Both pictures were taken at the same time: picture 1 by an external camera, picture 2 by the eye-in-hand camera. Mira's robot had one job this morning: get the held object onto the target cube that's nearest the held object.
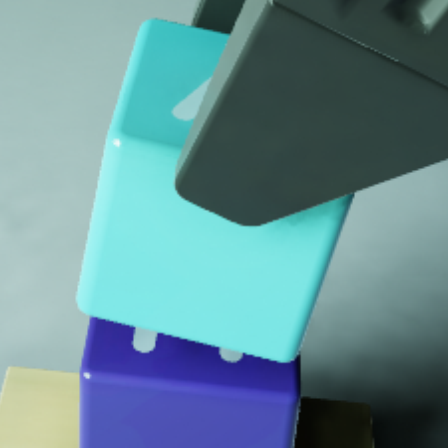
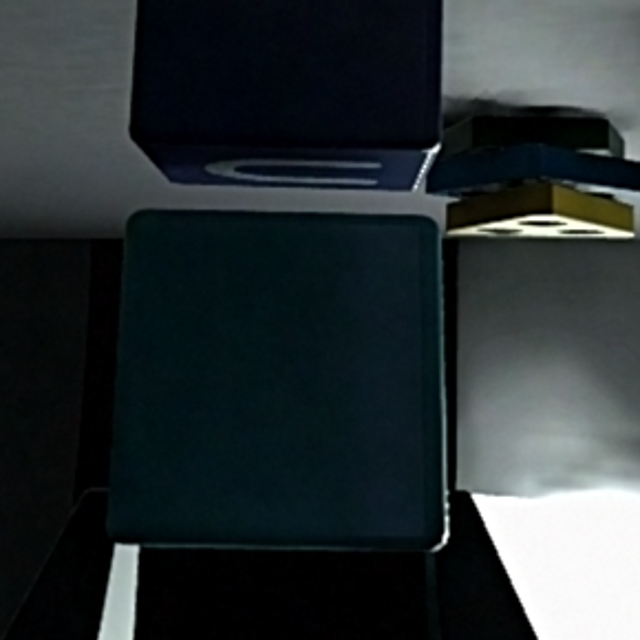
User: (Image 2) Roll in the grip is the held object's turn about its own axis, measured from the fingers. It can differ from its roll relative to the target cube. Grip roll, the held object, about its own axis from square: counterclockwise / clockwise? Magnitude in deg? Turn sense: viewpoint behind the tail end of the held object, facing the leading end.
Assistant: 3 degrees clockwise
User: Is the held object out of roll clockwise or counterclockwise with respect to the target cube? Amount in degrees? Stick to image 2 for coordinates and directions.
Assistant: 3 degrees clockwise
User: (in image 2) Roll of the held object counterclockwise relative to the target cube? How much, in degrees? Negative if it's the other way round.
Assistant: -3
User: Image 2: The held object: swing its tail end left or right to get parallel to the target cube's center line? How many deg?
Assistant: 1 degree left
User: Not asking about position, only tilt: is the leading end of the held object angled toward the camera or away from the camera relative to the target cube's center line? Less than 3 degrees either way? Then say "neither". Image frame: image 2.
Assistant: Away
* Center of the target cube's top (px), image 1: [195, 308]
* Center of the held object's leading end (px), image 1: [196, 266]
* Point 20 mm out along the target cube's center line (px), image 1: [204, 196]
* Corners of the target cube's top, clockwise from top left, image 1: [105, 231], [300, 250], [303, 400], [77, 375]
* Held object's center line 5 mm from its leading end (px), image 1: [203, 239]
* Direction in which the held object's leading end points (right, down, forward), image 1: [-0.14, 0.82, 0.55]
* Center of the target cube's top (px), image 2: [288, 170]
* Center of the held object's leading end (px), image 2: [282, 243]
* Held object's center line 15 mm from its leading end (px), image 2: [279, 392]
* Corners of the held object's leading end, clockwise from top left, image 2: [123, 203], [443, 210], [409, 275], [152, 269]
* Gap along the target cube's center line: 7 mm
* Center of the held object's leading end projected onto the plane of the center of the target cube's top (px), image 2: [285, 171]
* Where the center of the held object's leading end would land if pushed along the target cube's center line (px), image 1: [193, 306]
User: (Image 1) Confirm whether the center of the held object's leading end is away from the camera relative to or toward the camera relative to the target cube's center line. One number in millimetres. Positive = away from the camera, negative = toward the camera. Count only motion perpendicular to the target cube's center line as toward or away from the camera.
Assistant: 0
